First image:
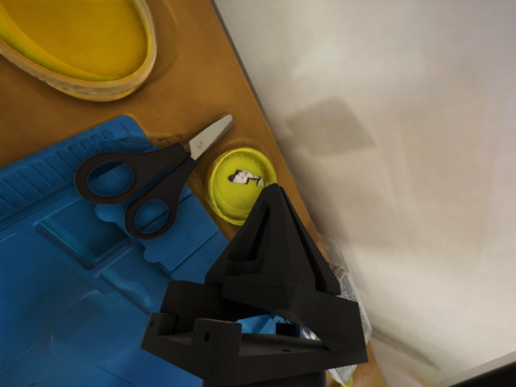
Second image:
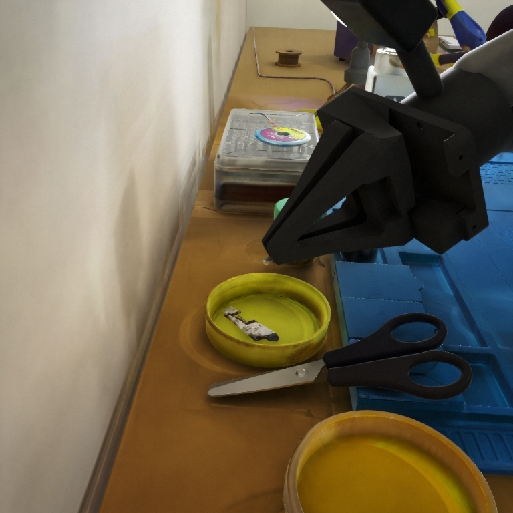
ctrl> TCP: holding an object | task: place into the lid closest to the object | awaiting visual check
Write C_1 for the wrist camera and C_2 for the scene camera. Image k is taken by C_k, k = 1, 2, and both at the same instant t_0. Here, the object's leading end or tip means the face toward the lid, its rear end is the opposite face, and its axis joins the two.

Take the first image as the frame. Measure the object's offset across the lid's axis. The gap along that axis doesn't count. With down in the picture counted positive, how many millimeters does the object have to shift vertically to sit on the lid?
1.4 mm
